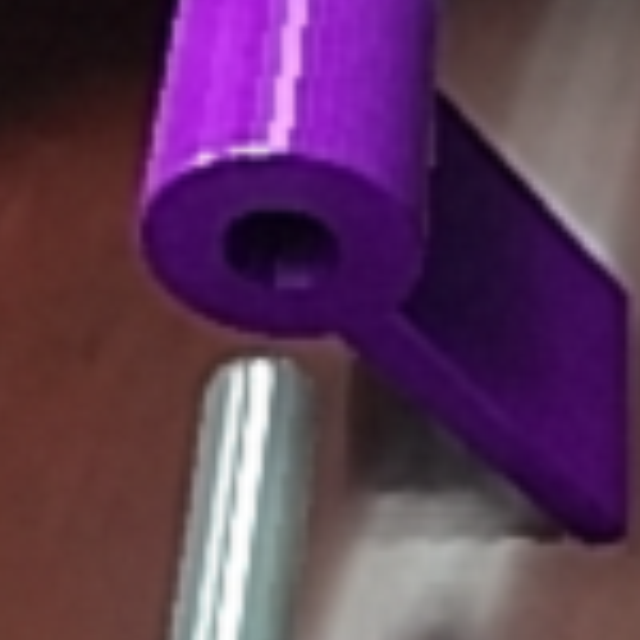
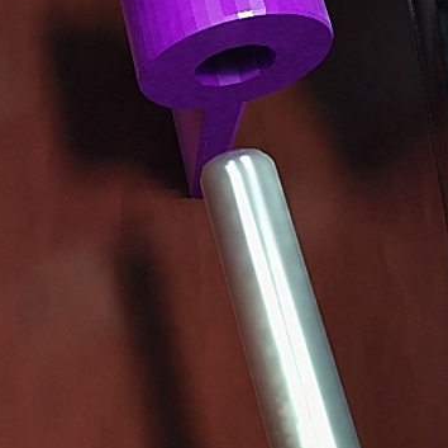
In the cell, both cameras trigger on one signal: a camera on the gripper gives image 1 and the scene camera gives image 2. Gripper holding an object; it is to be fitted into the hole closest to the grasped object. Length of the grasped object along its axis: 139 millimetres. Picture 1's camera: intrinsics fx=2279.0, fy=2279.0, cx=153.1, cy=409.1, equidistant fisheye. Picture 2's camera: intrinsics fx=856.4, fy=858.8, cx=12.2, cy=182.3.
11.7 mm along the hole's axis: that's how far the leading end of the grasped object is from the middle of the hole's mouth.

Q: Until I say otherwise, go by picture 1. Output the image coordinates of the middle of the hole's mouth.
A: (281, 249)
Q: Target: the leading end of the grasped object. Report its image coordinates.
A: (264, 377)
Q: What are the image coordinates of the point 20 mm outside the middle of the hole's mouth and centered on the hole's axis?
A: (258, 426)
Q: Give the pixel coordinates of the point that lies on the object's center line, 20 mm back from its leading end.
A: (242, 561)
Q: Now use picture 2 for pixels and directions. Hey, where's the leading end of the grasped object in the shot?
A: (231, 156)
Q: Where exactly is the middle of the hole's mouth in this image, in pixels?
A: (234, 66)
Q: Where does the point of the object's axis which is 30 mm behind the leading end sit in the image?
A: (295, 380)
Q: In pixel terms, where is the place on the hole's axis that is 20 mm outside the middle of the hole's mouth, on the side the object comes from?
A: (270, 204)
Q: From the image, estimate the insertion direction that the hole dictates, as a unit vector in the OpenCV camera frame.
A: [-0.14, -0.92, 0.36]
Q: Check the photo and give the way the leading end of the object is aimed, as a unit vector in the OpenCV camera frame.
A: [-0.16, -0.91, 0.38]
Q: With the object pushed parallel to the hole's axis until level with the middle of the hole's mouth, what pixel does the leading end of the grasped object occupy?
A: (212, 79)
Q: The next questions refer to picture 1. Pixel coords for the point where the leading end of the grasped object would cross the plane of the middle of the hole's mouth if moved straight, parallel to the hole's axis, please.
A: (277, 277)
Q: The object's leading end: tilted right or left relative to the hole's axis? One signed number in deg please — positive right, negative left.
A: -0.3
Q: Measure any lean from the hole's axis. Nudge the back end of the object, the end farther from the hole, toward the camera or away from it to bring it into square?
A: Away from it
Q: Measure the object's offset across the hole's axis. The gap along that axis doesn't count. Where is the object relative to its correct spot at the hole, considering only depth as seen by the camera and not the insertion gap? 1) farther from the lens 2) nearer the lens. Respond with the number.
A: 1
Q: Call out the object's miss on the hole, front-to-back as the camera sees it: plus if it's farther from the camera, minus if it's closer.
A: +4.0 mm
